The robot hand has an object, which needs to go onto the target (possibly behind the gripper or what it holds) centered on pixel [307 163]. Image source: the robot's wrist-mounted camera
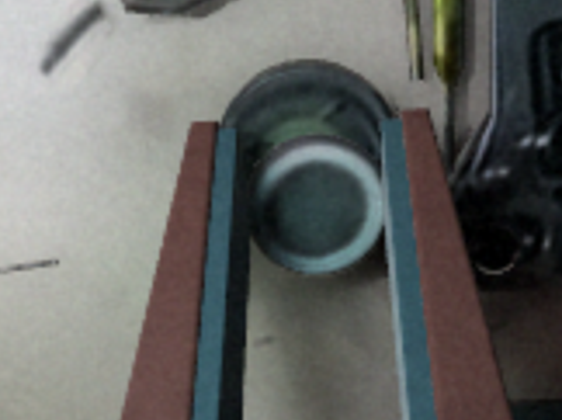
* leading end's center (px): (317, 204)
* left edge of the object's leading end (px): (244, 201)
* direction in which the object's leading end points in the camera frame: [0.02, -0.29, 0.96]
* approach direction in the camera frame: [0.01, -0.35, 0.94]
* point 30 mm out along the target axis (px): (304, 224)
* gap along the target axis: 0.0067 m
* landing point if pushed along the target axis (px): (317, 191)
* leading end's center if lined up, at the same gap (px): (306, 175)
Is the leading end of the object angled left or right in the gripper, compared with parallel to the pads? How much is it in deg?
Unclear from this view: probably between 33° left and 12° right. A closer look or another angle would help.
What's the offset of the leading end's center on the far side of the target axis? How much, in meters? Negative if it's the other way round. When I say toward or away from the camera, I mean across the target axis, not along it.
0.0048
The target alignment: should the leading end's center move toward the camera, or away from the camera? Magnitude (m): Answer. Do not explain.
toward, 0.0048 m
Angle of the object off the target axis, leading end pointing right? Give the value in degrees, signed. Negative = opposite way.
1
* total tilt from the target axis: 4°
